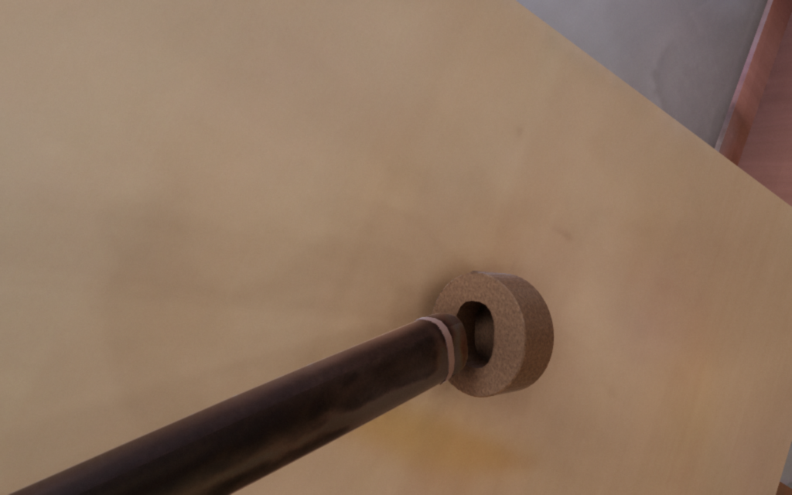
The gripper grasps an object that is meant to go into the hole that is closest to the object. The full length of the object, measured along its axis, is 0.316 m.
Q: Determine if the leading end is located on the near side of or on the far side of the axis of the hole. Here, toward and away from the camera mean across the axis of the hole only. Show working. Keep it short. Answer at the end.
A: Leading end at (451, 340), hole at (473, 334)
Gap along the axis ≈ 7.2 mm
Pushed straight in, it lands at (461, 339)
Its miss has a component of 13.3 px to the far side
Scale that way ≈ 1.51 px/mm
Offset = 13.3 / 1.51 = 8.8 mm
=> far side
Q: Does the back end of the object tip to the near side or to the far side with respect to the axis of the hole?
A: near side
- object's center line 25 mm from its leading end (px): (420, 355)
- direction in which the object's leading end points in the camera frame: [0.65, -0.16, 0.74]
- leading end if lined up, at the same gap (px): (464, 335)
